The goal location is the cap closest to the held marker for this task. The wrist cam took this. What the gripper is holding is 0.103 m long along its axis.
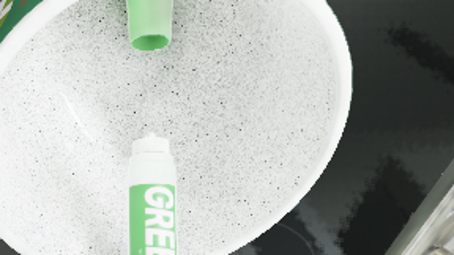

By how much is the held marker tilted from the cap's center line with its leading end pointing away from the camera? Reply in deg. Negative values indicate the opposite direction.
5
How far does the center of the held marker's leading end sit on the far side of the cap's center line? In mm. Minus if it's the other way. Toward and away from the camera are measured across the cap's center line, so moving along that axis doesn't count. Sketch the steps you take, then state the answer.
Leading end at [150, 132], cap at [150, 42]
Gap along the axis ≈ 35.6 mm
Pushed straight in, it lands at [150, 37]
Its miss has a component of 5.3 px toward the camera
Scale that way ≈ 1.1 px/mm
Offset = 5.3 / 1.1 = 4.8 mm
Final answer: -4.8
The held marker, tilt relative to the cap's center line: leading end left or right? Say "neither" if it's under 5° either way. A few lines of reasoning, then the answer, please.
Leading end at [150, 132]
30 mm back along its center line: [151, 212]
If it were straight, that would be at [150, 212]
The difference has a component of 0.9 px right
At about 2.72 px/mm, that's 0.9 / 2.72 = 0.3 mm
Its back end leans asin(0.3 / 30) = 1° that way, so its leading end points left
Final answer: neither
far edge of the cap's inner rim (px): [150, 50]
